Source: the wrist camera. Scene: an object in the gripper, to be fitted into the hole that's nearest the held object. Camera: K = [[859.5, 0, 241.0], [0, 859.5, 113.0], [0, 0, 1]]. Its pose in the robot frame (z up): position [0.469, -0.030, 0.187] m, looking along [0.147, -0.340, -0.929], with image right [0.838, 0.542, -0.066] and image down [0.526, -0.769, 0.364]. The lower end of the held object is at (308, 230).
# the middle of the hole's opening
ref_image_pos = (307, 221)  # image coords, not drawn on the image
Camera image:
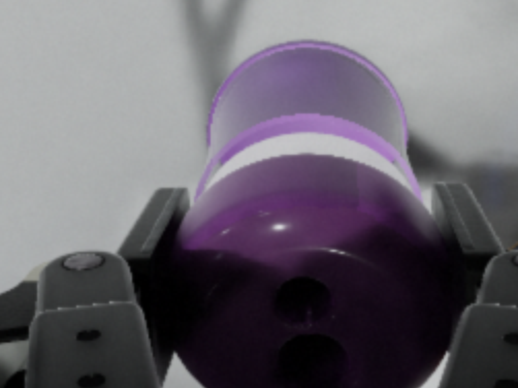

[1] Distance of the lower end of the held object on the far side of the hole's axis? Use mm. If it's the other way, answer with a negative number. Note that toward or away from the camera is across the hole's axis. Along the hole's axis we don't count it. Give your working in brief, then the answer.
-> Leading end at (308, 230), hole at (307, 221)
Gap along the axis ≈ 8.2 mm
Pushed straight in, it lands at (307, 209)
Its miss has a component of 12.0 px to the near side
Scale that way ≈ 4.72 px/mm
Offset = 12.0 / 4.72 = 2.5 mm
Answer: -2.5

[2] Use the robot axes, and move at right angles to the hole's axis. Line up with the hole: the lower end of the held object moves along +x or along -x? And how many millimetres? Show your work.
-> Move right ≈ -0.2 mm, along [0.82, 0.58, 0.00]
Move to the far side ≈ 2.5 mm, along [0.58, -0.82, 0.00]
x: -0.2 × 0.82 + 2.5 × 0.58 = 1.3 mm
Answer: +x, 1.3 mm

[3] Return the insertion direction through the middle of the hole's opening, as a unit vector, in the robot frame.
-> [0.00, 0.00, -1.00]

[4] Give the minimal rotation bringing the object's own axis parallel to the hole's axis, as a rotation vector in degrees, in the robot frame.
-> [-5, -3, 0]

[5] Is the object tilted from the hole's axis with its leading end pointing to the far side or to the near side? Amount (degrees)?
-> Near side, 6°

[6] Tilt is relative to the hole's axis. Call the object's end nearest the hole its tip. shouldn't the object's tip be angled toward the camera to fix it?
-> no

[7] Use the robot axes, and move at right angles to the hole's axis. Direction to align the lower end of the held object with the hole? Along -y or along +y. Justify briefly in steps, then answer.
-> Move right ≈ -0.2 mm, along [0.82, 0.58, 0.00]
Move to the far side ≈ 2.5 mm, along [0.58, -0.82, 0.00]
y: -0.2 × 0.58 + 2.5 × -0.82 = -2.2 mm
Answer: -y

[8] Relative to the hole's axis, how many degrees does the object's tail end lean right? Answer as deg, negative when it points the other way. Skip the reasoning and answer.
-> -1

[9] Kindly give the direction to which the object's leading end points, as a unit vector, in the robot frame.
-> [-0.05, 0.09, -0.99]

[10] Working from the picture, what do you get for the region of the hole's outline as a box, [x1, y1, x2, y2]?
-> [199, 120, 416, 312]

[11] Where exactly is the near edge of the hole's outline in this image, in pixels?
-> (306, 119)

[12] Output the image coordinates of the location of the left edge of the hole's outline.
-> (198, 221)

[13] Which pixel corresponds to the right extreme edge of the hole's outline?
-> (417, 220)

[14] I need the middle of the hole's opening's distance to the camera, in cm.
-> 16.4 cm

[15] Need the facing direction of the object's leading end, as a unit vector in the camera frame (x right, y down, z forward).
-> [0.07, -0.46, 0.89]

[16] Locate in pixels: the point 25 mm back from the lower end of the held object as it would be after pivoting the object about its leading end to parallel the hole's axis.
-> (309, 311)
